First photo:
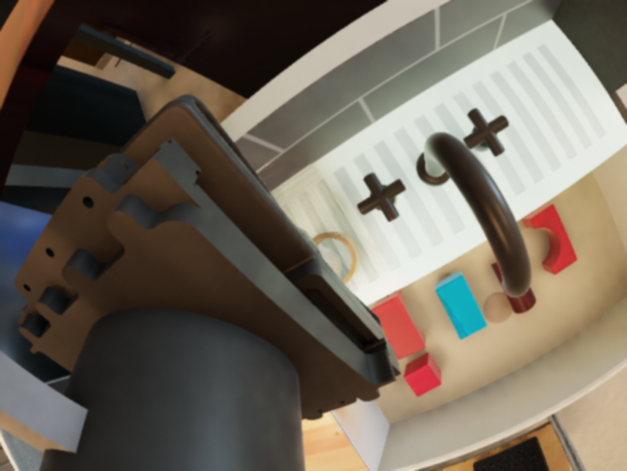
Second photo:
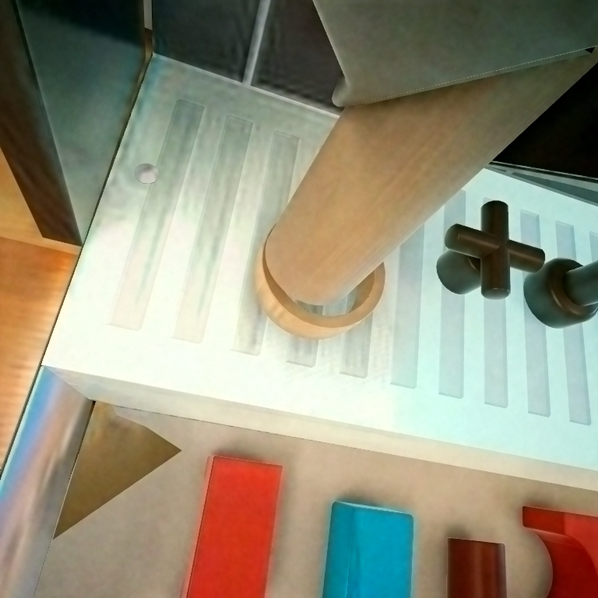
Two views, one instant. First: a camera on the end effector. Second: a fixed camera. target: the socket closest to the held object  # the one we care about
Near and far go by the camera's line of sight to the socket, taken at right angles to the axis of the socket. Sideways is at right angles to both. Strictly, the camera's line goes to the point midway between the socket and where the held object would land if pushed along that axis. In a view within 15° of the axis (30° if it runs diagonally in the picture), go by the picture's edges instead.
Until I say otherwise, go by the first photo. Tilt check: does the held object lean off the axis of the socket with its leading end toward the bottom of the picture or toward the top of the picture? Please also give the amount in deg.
down, 9 degrees

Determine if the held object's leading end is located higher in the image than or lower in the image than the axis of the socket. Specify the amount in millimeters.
lower, 2.4 mm

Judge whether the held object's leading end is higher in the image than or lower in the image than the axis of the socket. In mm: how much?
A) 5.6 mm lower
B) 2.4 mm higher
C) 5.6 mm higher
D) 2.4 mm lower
D

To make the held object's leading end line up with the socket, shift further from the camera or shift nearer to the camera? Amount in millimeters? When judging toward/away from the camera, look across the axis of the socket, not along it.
nearer, 5.5 mm

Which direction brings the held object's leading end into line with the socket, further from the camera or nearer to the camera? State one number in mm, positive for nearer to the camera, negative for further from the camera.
5.5

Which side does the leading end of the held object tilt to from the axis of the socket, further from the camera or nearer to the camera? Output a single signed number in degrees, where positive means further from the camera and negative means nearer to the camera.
4

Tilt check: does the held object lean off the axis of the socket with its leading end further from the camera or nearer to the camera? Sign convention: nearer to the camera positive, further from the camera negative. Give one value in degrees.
-4
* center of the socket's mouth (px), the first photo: (329, 260)
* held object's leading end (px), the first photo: (322, 267)
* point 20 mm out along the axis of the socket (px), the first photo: (319, 264)
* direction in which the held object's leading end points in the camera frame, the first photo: [0.35, 0.11, 0.93]
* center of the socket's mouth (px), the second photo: (326, 265)
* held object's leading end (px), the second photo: (311, 261)
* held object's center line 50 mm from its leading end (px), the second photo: (407, 142)
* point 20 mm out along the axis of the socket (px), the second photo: (350, 236)
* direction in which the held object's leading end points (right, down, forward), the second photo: [-0.37, 0.42, 0.83]
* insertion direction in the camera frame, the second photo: [-0.28, 0.31, 0.91]
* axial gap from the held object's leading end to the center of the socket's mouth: 3.6 mm
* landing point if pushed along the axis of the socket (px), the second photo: (307, 265)
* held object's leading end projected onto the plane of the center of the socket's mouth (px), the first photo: (323, 266)

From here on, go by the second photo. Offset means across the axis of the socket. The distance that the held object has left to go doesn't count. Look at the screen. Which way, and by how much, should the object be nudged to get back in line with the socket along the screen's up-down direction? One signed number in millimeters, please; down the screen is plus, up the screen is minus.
-1.0 mm

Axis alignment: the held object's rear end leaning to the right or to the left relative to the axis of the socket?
right

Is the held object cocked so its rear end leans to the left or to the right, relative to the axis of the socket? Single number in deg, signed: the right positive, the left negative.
6
